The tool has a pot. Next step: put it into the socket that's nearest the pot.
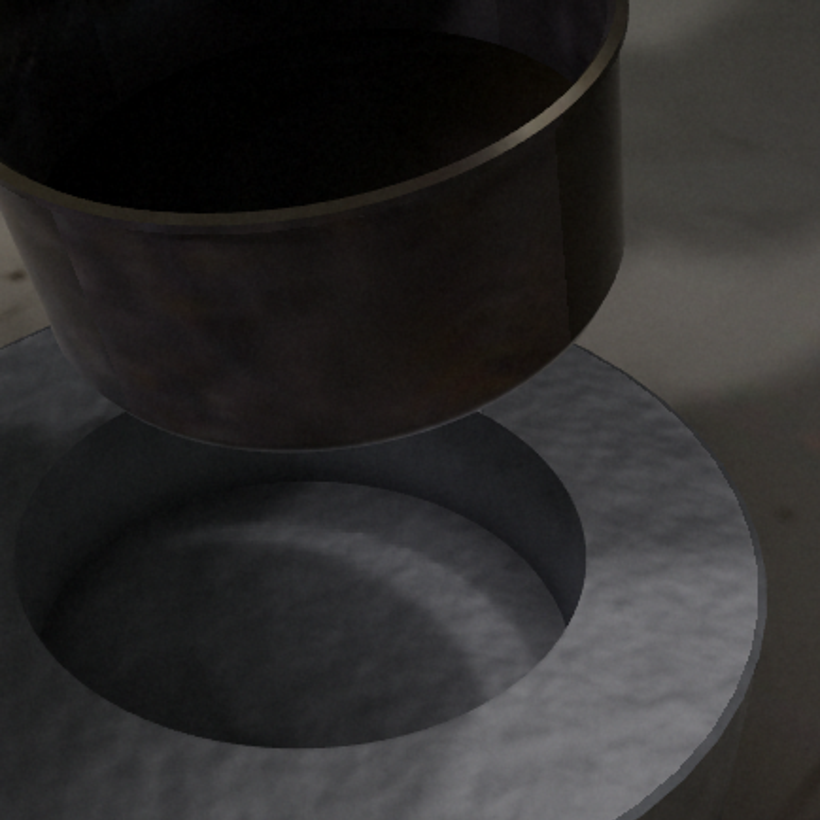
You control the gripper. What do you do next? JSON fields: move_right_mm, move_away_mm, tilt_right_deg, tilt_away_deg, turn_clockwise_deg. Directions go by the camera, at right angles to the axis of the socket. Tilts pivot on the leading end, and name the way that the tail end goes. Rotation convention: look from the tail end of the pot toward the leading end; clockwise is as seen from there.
{"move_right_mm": -5.3, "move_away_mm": -17.6, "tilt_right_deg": 10, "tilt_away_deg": 4, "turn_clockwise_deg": 0}
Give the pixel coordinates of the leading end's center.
[342, 269]
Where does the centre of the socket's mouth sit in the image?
[307, 538]
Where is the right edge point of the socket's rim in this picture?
[584, 538]
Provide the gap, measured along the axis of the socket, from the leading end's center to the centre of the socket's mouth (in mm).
34.9 mm
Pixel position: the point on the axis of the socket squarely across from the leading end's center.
[304, 341]
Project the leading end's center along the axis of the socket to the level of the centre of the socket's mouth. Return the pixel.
[342, 462]
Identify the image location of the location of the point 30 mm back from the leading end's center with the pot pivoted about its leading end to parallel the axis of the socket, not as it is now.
[343, 70]
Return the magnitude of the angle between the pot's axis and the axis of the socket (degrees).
11°
